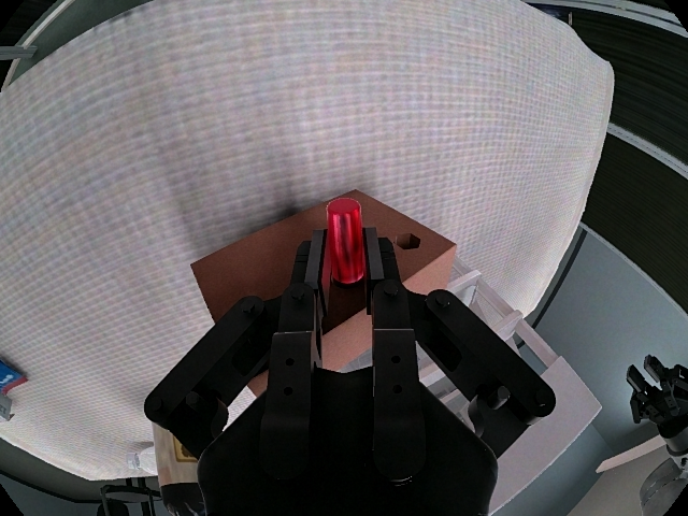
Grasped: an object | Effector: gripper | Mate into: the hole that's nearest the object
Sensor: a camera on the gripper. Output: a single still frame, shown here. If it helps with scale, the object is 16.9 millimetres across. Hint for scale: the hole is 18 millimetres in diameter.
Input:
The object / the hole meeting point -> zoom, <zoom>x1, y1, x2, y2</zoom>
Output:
<zoom>290, 180, 450, 340</zoom>
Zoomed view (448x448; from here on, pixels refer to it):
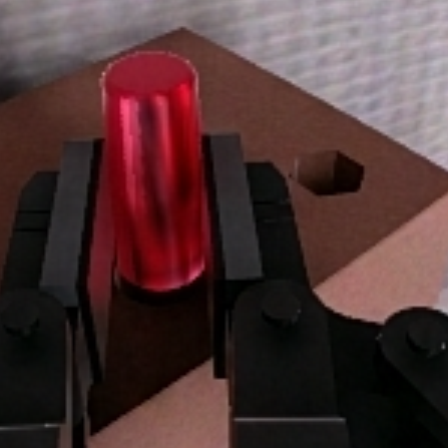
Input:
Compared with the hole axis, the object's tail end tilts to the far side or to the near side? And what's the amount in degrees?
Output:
Near side, 0.5 degrees
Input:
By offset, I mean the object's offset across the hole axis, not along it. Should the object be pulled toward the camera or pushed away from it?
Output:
pulled
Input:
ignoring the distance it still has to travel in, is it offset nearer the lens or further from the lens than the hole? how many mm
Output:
further from the lens, 2.3 mm
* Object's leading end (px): (161, 258)
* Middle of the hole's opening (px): (161, 271)
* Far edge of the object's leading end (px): (159, 229)
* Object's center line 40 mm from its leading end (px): (149, 78)
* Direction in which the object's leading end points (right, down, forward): [0.06, 0.75, 0.65]
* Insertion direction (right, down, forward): [0.07, 0.76, 0.65]
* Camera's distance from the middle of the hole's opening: 15.1 cm
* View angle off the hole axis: 45.8 degrees
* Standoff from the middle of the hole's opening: 1.2 mm
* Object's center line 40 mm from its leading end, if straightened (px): (147, 77)
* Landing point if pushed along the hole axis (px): (162, 263)
